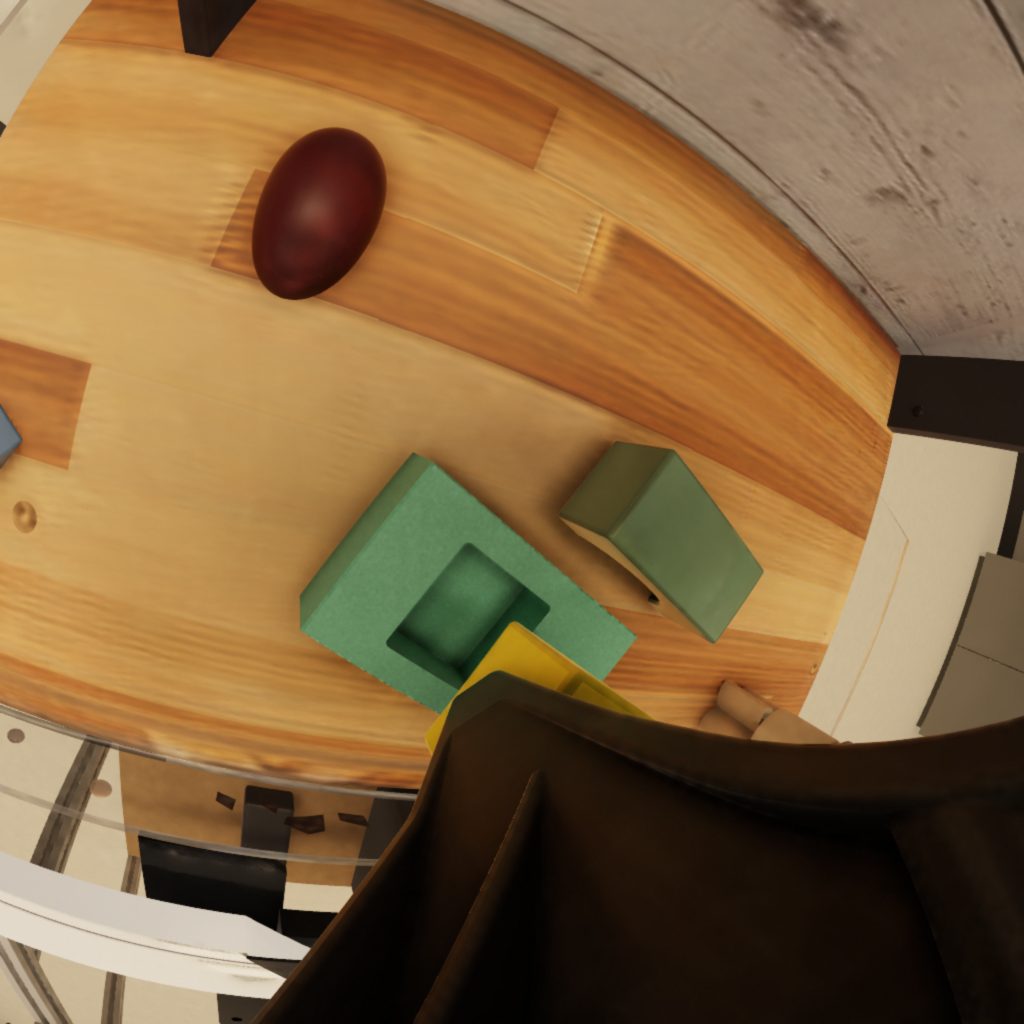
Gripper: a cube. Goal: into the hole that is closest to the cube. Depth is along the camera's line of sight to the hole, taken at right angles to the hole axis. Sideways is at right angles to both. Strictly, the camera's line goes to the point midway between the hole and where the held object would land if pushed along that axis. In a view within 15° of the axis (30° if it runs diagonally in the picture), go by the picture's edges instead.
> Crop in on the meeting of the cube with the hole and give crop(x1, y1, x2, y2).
crop(300, 510, 680, 890)
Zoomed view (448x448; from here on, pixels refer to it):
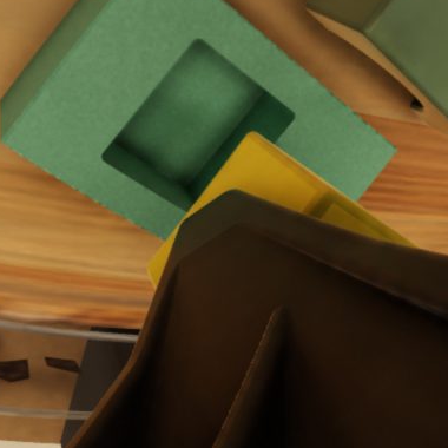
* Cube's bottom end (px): x=257, y=236
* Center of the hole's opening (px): x=202, y=136
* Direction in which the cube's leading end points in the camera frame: [-0.34, -0.07, 0.94]
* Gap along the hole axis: 29.3 mm
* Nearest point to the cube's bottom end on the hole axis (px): x=256, y=204
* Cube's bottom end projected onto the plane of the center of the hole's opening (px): x=204, y=165
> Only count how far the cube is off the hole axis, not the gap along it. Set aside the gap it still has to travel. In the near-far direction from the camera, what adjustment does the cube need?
Move it nearer the camera.
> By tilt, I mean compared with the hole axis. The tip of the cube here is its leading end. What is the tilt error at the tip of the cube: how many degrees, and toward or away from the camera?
7° away from the camera
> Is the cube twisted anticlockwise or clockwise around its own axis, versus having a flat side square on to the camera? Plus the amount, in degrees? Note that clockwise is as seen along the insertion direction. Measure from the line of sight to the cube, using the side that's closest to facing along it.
Anticlockwise, 15 degrees
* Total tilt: 8 degrees
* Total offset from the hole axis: 6.8 mm
